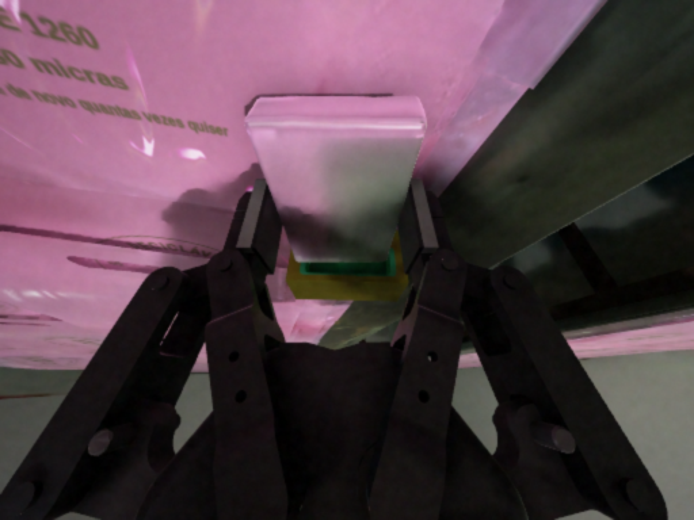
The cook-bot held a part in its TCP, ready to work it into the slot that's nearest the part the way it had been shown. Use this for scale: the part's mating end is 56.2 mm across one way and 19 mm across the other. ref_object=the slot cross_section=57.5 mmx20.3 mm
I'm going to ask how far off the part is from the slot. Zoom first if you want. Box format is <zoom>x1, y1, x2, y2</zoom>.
<zoom>180, 60, 440, 320</zoom>
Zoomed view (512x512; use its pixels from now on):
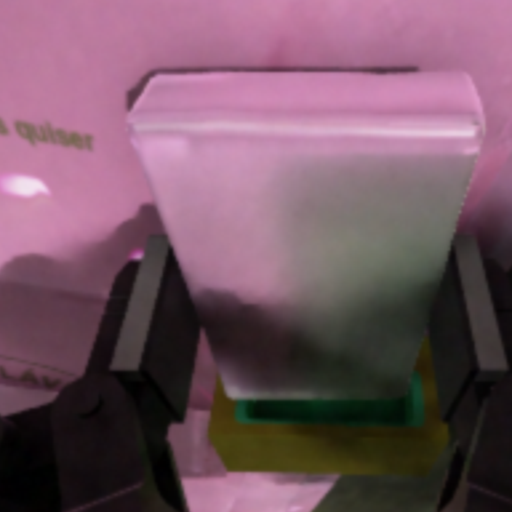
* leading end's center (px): (316, 376)
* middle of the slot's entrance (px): (330, 395)
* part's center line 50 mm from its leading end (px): (312, 248)
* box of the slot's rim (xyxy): [244, 369, 415, 423]
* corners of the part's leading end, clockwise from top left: (234, 354), (400, 354), (405, 400), (227, 401)
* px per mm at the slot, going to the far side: 2.5
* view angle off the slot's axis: 30°
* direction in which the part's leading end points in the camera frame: [0.00, 0.54, 0.84]
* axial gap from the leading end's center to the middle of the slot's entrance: 12.9 mm
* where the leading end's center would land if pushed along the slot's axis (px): (317, 396)
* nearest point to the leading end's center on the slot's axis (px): (331, 375)
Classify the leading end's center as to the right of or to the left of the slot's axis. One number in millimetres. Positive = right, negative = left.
-4.6
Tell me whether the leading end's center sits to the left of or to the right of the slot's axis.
left
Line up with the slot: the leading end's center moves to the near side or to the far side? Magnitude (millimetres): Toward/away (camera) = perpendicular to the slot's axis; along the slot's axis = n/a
far side, 0.6 mm
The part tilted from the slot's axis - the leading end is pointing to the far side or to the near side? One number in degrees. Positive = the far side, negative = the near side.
-3
